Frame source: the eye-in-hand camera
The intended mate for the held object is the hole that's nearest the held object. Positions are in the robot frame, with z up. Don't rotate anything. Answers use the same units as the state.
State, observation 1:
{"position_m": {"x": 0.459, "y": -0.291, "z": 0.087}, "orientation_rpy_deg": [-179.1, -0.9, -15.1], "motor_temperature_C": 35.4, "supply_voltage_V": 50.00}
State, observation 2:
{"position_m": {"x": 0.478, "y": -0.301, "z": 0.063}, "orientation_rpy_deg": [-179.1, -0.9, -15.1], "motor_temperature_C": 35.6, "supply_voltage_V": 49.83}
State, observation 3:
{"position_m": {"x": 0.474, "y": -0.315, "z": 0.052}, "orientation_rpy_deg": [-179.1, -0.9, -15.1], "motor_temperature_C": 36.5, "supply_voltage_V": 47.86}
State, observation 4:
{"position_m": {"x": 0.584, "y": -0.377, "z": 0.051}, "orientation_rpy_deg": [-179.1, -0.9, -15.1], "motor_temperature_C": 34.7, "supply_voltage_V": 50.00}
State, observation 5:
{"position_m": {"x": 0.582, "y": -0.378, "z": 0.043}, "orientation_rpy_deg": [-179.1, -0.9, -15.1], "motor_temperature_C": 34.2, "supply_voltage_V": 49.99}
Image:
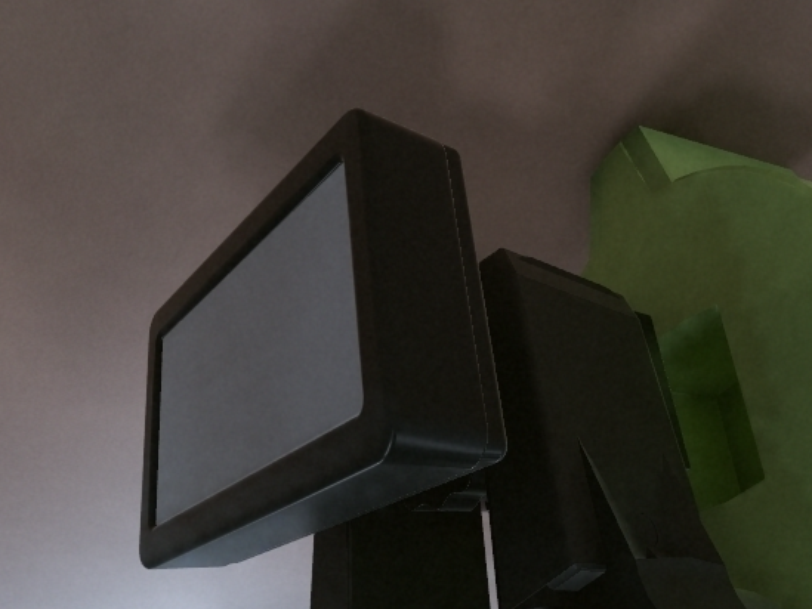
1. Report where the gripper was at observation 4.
{"x": 0.584, "y": -0.377, "z": 0.051}

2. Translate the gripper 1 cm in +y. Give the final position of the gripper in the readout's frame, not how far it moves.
{"x": 0.582, "y": -0.368, "z": 0.043}
